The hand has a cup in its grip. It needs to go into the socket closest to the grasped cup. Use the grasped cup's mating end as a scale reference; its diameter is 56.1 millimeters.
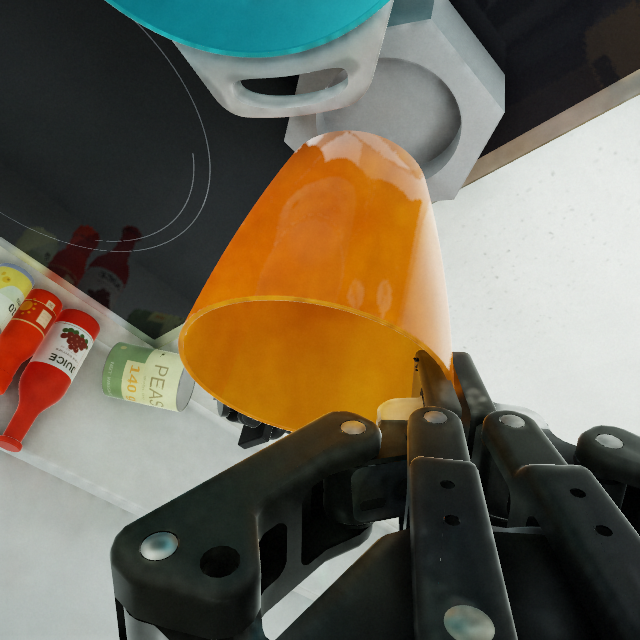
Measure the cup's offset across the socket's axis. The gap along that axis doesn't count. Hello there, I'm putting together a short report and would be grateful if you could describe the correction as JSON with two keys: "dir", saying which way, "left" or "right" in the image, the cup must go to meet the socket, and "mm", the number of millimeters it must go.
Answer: {"dir": "right", "mm": 6.2}
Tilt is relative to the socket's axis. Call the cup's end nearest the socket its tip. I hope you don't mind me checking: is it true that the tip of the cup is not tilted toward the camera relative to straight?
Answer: No
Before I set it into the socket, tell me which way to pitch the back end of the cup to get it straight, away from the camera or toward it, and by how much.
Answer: Toward the camera by 4°
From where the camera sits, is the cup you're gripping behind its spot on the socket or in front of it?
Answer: Behind
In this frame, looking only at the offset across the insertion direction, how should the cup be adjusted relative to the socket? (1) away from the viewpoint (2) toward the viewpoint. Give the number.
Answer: 2
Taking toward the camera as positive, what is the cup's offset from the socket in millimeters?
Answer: -1.4 mm
